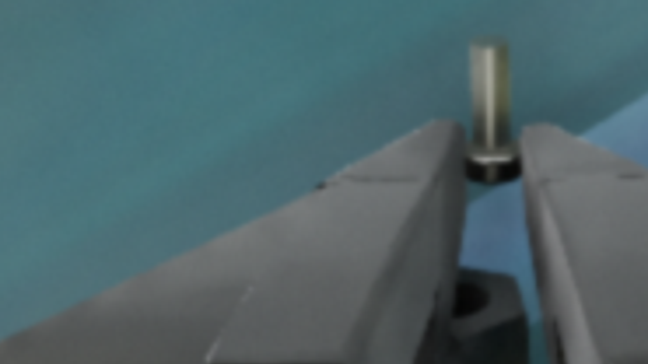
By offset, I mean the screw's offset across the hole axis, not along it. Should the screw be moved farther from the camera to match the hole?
No

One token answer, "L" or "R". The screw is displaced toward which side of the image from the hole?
R

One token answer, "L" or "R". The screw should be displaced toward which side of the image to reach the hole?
L
